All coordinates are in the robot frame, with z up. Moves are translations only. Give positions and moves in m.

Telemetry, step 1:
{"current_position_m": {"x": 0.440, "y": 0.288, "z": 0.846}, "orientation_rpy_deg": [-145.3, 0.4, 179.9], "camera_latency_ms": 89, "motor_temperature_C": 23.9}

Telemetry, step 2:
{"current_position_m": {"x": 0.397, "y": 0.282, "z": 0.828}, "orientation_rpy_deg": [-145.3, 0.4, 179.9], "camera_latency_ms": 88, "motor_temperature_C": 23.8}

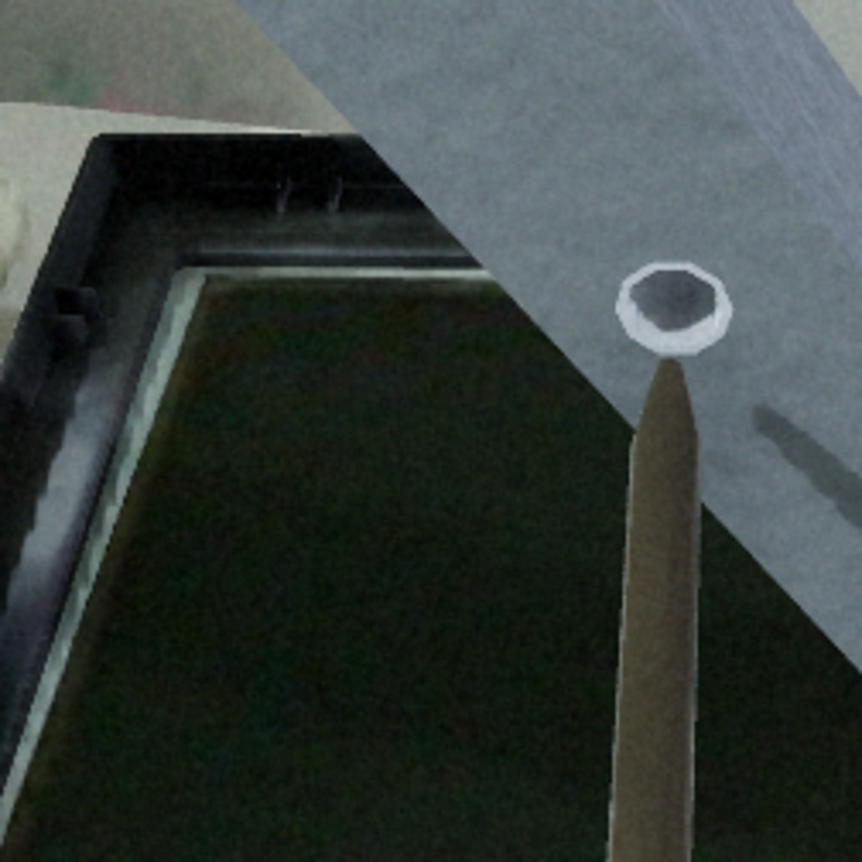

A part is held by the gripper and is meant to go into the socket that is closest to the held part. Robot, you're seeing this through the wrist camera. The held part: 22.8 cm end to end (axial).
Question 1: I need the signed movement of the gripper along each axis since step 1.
{"x": -0.043, "y": -0.006, "z": -0.018}
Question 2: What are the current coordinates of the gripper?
{"x": 0.397, "y": 0.282, "z": 0.828}
